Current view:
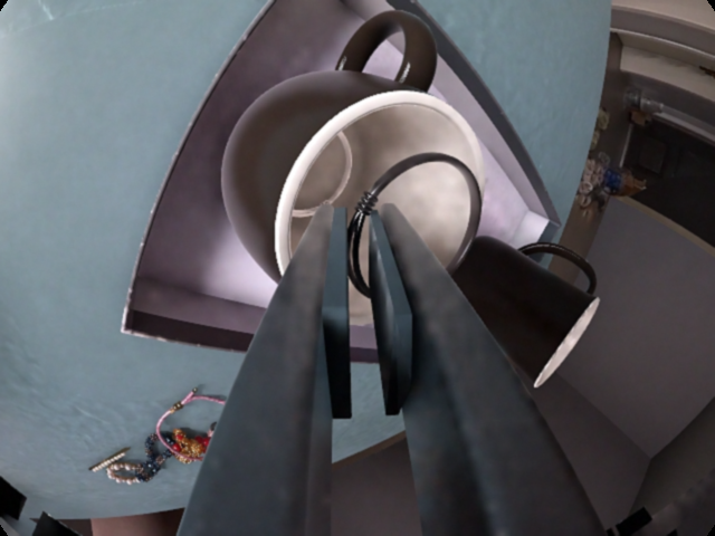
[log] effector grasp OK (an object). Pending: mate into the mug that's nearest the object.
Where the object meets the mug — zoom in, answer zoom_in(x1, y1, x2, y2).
zoom_in(160, 60, 550, 450)
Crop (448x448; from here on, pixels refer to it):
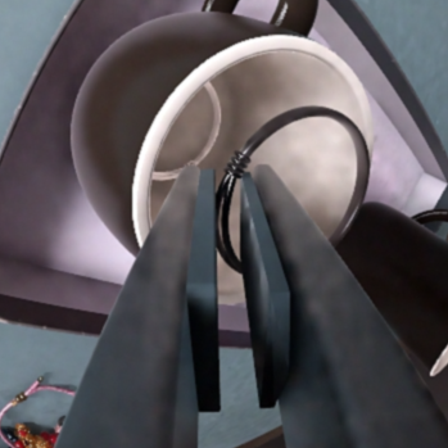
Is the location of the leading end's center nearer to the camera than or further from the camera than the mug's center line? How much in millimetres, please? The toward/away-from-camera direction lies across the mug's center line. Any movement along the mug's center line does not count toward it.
3 mm further
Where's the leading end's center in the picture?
(293, 198)
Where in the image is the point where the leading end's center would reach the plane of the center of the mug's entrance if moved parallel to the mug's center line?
(286, 193)
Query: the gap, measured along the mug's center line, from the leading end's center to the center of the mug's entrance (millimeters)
3
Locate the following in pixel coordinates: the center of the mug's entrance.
(279, 187)
